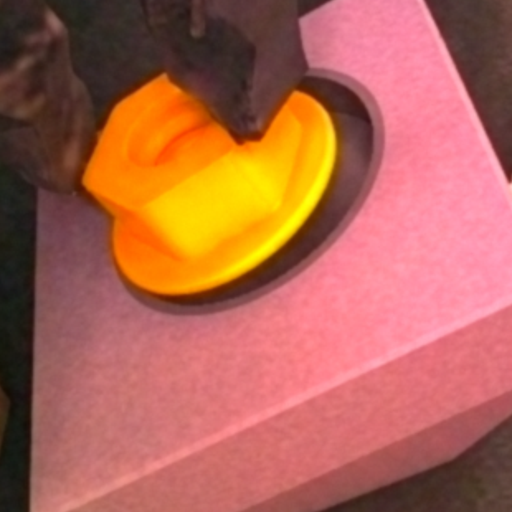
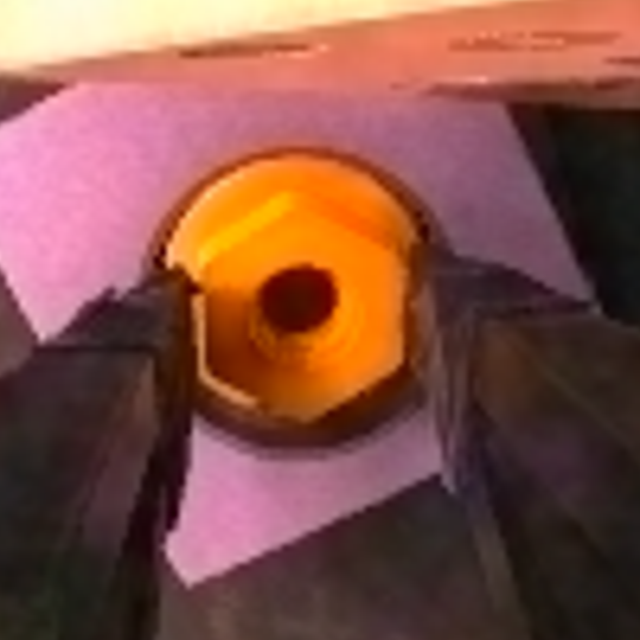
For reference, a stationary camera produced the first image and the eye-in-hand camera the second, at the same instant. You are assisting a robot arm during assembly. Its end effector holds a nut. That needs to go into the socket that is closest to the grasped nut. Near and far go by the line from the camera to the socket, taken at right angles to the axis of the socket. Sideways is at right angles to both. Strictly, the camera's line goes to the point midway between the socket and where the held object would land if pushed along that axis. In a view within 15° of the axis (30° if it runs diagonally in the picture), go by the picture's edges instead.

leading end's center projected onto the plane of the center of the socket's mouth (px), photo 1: (237, 206)
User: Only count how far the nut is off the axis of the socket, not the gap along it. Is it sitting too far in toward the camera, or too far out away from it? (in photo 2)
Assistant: Too far in toward the camera
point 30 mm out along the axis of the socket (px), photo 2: (312, 389)
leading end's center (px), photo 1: (225, 191)
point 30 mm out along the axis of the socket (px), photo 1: (105, 17)
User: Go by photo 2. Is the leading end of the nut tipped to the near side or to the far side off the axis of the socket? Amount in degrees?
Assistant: near side, 1.2 deg
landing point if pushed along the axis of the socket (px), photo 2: (295, 280)
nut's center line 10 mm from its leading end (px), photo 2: (301, 310)
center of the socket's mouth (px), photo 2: (300, 310)
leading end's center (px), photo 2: (296, 286)
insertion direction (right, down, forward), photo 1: [0.41, 0.51, 0.76]
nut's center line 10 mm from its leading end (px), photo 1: (181, 141)
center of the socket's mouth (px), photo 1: (242, 183)
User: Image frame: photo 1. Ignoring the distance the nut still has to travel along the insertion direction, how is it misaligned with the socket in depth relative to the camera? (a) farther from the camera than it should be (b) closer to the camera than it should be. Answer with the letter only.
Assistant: b
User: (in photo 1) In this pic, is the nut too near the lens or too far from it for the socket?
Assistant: Too near
